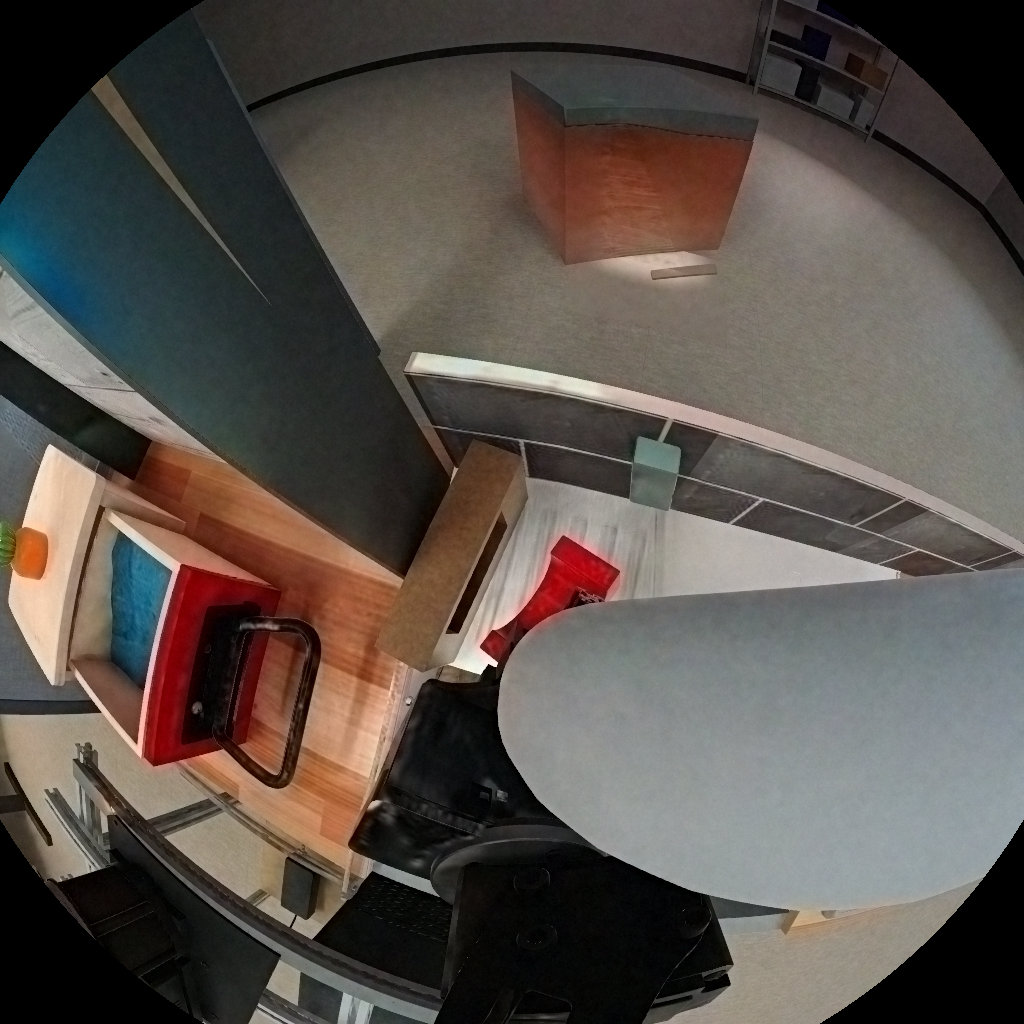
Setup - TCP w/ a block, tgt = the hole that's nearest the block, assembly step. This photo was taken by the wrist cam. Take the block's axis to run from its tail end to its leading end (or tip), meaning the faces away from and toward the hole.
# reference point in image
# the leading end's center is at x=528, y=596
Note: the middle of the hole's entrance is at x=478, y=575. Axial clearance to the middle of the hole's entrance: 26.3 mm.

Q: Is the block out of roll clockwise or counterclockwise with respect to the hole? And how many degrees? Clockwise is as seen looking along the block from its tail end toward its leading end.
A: clockwise, 1°
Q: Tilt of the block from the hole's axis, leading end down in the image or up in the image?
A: up
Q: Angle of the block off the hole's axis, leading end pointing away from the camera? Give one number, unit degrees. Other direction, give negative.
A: +12
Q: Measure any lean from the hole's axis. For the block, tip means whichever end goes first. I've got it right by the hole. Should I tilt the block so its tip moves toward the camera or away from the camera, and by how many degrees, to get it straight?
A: Tip toward the camera, 12°
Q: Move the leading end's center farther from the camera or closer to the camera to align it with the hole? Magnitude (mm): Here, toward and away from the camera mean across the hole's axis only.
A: Can't tell exactly from this view: probably between 2.0 mm closer and 9.0 mm farther. I'd look again from closer, or from another side.
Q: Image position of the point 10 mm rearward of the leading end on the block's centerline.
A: x=545, y=609
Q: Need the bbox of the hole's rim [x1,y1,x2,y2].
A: [444, 510, 507, 634]
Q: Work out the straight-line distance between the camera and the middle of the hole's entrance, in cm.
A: 19.9 cm
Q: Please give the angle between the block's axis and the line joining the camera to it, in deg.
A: 74°
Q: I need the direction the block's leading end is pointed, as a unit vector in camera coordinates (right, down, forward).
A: [-0.76, -0.49, 0.42]
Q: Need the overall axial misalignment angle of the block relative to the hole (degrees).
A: 17°
